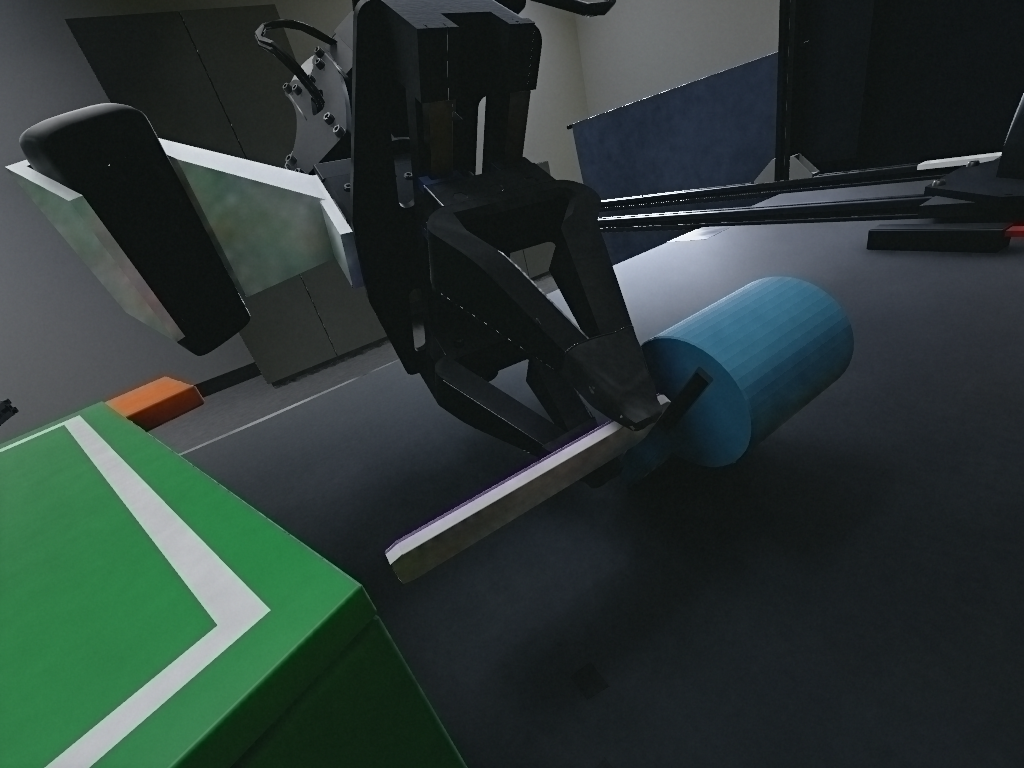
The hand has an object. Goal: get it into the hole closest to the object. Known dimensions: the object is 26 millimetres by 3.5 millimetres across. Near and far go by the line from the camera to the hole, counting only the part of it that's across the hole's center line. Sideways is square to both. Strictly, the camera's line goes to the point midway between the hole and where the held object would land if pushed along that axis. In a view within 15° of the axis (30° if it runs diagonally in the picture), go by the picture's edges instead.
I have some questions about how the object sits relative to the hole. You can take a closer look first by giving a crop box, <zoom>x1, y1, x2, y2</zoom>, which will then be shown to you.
<zoom>350, 240, 790, 680</zoom>
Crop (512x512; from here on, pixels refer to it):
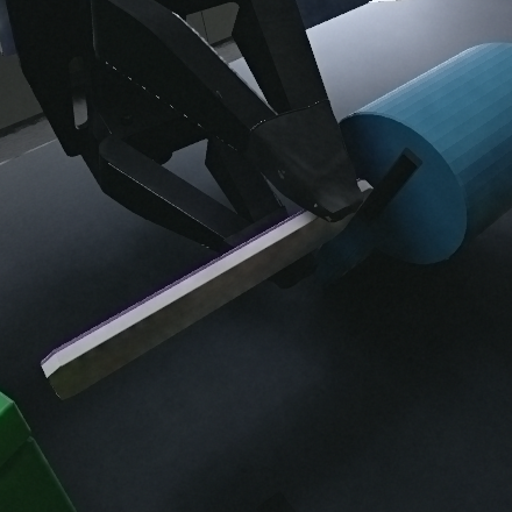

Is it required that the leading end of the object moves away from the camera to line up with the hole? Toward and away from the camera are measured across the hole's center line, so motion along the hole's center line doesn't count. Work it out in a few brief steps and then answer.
Leading end at [353, 205], hole at [386, 190]
Gap along the axis ≈ 7.0 mm
Pushed straight in, it lands at [371, 193]
Its miss has a component of 13.4 px away from the camera
Scale that way ≈ 2.55 px/mm
Offset = 13.4 / 2.55 = 5.3 mm
Answer: no

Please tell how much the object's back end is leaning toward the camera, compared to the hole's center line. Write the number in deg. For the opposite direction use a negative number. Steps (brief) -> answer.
If it were straight, the object would be seen about 53° from end-on
It's seen about 54° from end-on
Its back end leans 54 - 53 = 1° away from the camera, so its leading end points toward the camera
Answer: -1

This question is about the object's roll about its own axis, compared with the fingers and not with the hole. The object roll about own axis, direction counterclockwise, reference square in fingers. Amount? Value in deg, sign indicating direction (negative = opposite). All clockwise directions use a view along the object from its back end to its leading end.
-1

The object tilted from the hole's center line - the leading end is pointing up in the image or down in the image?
down

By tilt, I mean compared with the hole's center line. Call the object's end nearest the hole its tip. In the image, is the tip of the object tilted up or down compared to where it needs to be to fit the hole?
down

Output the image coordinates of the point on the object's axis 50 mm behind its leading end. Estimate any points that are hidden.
[193, 299]

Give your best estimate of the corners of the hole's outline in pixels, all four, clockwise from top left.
[403, 153], [417, 166], [371, 223], [359, 210]

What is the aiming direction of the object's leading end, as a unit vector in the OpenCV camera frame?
[0.84, -0.39, 0.37]

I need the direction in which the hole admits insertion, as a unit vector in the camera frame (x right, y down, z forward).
[0.81, -0.42, 0.40]

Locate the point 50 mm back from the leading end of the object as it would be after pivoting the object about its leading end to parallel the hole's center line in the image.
[200, 307]
